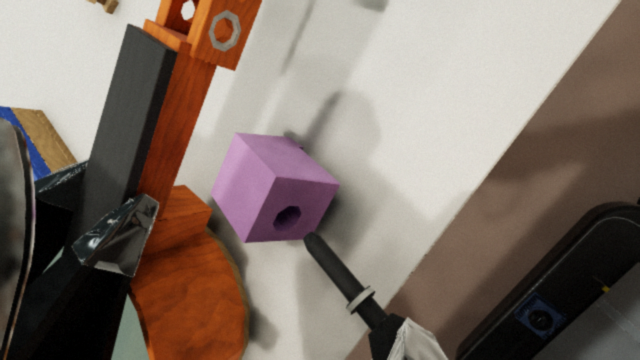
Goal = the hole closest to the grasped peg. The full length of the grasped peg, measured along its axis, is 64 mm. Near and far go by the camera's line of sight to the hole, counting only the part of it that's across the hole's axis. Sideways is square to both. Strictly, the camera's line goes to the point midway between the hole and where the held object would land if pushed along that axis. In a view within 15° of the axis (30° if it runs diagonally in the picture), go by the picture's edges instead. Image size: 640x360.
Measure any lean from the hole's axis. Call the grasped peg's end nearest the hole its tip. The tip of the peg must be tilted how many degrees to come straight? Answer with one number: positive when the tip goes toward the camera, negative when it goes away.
-13°

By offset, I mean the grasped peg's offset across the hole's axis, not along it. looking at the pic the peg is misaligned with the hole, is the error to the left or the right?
to the right

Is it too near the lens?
No

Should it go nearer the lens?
Yes
